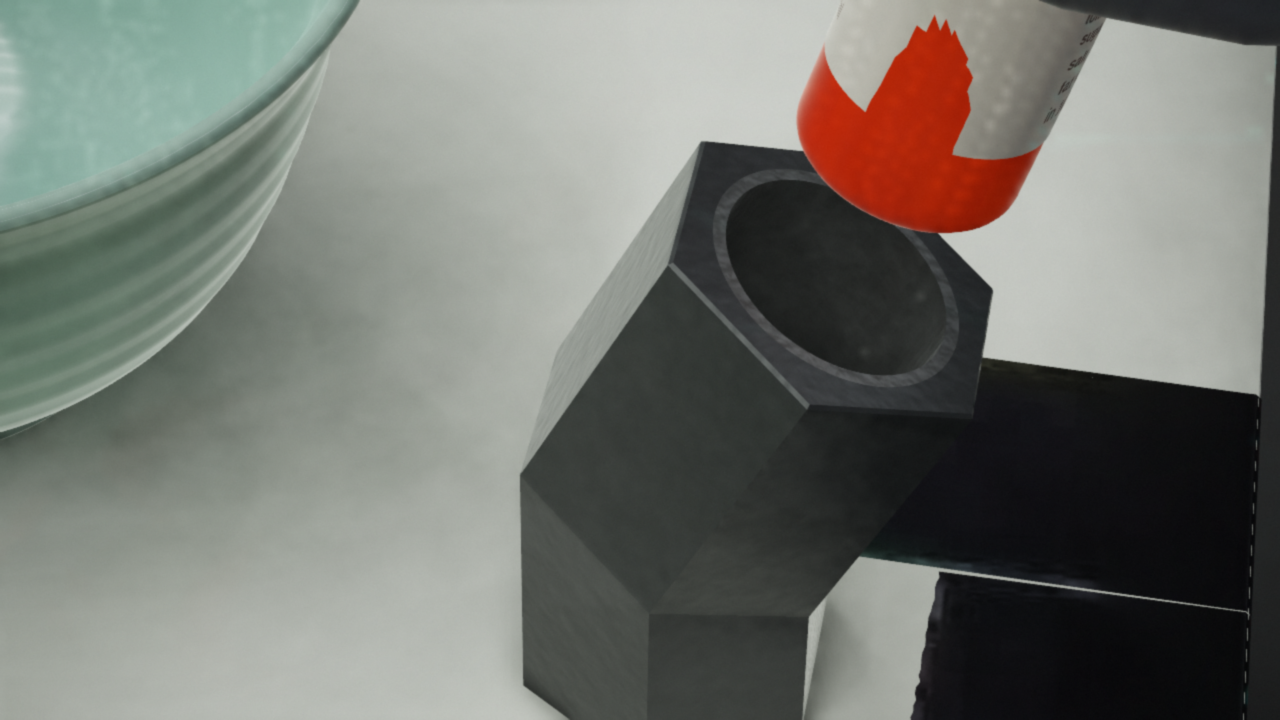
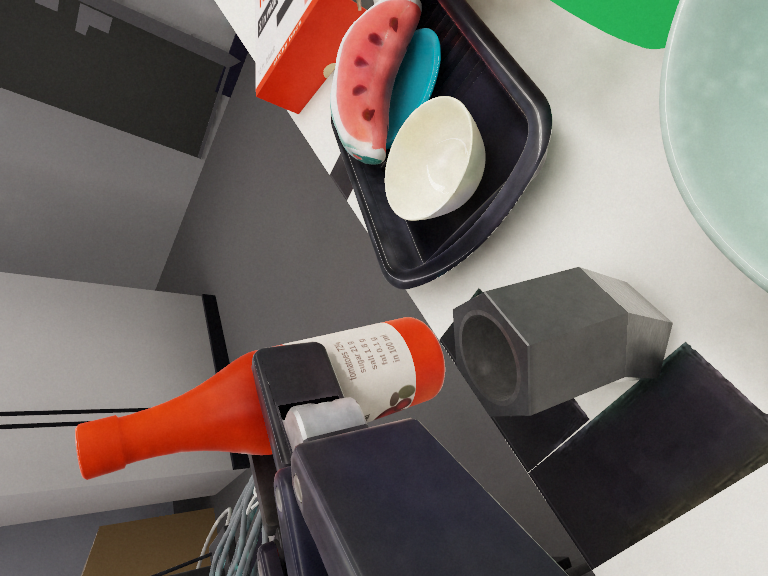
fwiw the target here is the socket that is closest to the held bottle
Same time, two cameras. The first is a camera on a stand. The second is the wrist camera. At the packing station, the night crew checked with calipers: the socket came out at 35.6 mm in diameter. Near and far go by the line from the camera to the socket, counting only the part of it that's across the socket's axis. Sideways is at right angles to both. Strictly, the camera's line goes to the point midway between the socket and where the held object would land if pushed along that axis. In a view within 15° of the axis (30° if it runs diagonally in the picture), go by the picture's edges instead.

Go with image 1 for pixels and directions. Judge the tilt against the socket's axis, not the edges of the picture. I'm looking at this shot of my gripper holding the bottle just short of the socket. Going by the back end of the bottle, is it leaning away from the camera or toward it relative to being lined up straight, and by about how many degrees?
Away from the camera, 2°

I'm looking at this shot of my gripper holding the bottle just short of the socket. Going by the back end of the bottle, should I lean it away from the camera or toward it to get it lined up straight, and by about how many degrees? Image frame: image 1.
Toward the camera, 2°

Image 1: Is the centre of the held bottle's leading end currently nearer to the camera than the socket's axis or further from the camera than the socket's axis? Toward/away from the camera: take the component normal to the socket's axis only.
Nearer

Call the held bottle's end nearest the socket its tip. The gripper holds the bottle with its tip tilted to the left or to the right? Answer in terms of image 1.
The tip is tilted to the right.

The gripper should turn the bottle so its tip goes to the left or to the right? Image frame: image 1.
So the tip goes to the left.
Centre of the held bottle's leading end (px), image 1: [899, 166]
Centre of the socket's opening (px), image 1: [837, 275]
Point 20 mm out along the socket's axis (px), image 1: [906, 184]
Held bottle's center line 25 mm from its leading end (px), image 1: [966, 20]
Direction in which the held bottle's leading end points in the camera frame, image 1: [-0.30, 0.73, 0.61]
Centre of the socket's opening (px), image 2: [487, 357]
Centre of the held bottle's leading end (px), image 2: [422, 356]
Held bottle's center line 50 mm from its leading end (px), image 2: [299, 391]
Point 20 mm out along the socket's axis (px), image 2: [444, 371]
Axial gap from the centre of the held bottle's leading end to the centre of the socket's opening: 27 mm
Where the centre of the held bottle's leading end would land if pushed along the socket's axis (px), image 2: [480, 338]
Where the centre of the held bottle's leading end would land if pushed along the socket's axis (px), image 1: [804, 293]
